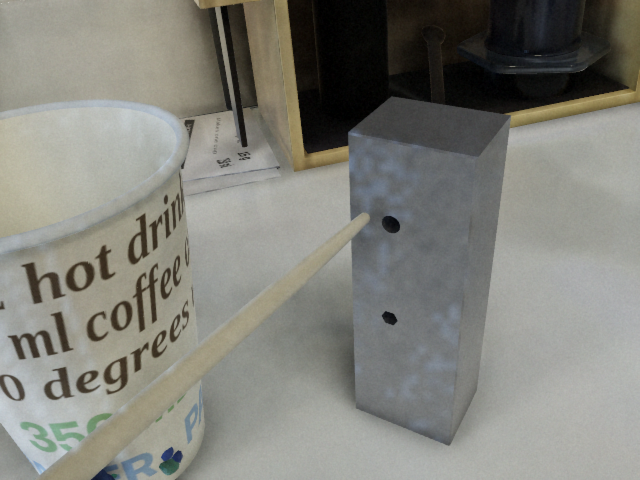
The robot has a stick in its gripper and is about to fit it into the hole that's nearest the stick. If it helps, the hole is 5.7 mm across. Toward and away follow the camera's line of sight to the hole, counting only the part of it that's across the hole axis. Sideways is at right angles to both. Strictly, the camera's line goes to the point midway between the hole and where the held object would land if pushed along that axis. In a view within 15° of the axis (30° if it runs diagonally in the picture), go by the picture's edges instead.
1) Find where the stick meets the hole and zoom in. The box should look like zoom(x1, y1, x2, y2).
zoom(320, 150, 440, 270)
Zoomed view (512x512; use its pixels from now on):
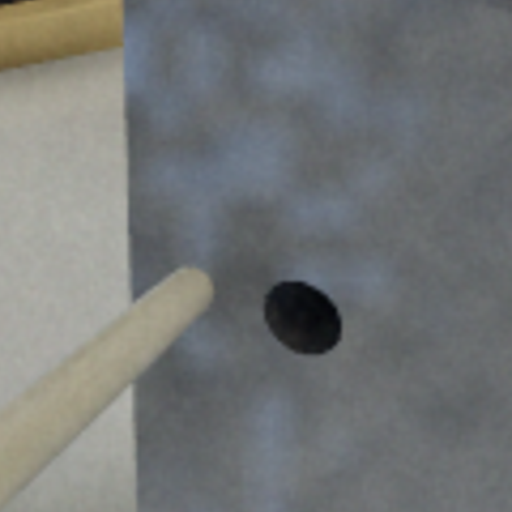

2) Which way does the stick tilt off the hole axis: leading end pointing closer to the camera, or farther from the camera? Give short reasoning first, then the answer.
Leading end at [193, 288]
20 mm back along its center line: [70, 395]
If it were straight, that would be at [46, 444]
The difference has a component of 47.0 px closer to the camera
At about 11.56 px/mm, that's 47.0 / 11.56 = 4.1 mm
Its back end leans asin(4.1 / 20) = 12° that way, so its leading end points farther from the camera
So: farther
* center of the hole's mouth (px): [302, 318]
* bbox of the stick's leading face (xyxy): [169, 264, 216, 311]
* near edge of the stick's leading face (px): [207, 271]
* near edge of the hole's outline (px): [325, 294]
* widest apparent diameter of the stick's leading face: 50 px
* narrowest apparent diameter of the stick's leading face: 44 px
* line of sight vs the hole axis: 40°
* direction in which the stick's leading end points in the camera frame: [0.43, -0.35, 0.83]
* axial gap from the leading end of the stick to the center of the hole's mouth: 2.9 mm
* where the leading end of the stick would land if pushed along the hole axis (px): [212, 267]
